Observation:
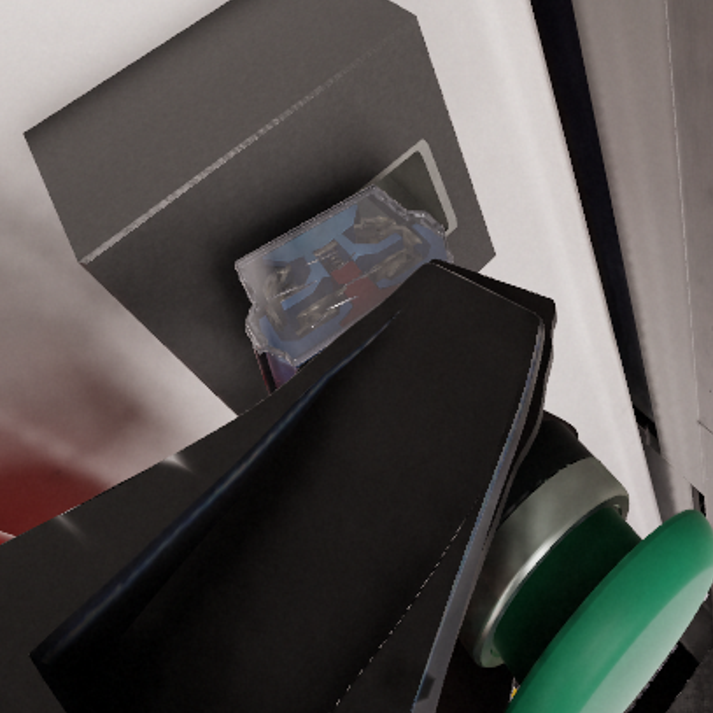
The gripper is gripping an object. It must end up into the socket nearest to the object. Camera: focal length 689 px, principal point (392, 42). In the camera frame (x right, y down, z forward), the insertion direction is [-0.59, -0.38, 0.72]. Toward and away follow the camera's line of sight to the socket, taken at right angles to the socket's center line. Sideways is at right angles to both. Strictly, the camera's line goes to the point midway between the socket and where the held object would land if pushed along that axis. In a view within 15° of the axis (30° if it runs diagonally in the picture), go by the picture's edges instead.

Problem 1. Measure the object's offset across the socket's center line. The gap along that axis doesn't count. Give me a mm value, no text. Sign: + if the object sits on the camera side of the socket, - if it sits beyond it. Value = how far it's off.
14.9
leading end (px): (318, 270)
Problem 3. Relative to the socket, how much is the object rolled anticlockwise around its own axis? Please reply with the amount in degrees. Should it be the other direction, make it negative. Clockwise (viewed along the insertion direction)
-13.1
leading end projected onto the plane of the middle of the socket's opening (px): (301, 250)
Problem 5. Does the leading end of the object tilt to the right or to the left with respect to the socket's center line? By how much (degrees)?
1.1° right
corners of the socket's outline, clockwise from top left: (269, 270), (419, 148), (450, 227), (321, 341)
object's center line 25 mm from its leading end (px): (392, 364)
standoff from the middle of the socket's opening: 0.0067 m
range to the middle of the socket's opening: 15.8 cm
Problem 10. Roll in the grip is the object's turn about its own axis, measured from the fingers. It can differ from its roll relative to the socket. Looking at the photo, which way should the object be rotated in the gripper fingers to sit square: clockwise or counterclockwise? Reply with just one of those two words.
counterclockwise
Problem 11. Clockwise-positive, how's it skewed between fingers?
+8.7°
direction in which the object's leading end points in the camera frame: [-0.57, -0.39, 0.72]
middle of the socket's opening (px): (369, 246)
